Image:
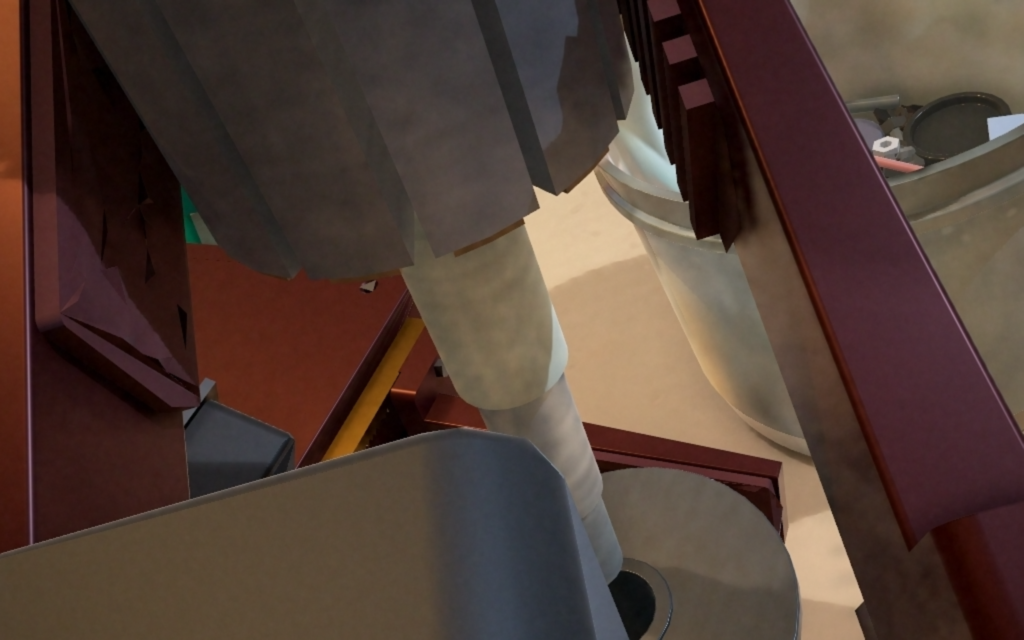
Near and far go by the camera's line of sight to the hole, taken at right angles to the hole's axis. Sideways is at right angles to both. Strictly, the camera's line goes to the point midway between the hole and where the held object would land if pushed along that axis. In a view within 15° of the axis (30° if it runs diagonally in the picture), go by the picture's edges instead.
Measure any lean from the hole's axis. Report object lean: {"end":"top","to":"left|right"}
{"end":"top","to":"right"}
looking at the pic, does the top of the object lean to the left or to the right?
right
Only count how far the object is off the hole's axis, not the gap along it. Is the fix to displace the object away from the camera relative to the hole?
No
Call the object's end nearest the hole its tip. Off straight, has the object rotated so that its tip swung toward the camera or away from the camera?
Away from the camera
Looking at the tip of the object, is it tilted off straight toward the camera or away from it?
Away
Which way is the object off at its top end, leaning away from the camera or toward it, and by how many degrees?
Toward the camera, 4°
